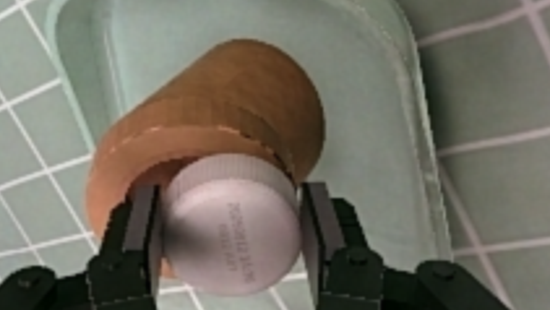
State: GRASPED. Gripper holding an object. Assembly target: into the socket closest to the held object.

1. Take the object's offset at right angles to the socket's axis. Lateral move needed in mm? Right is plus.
-12 mm

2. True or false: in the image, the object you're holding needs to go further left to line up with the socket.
True

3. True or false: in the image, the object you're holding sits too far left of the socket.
False

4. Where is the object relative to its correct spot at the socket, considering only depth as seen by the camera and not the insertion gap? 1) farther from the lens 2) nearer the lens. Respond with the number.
2

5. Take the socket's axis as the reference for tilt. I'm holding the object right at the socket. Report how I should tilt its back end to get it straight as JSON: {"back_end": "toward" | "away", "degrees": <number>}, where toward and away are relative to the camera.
{"back_end": "away", "degrees": 8.2}
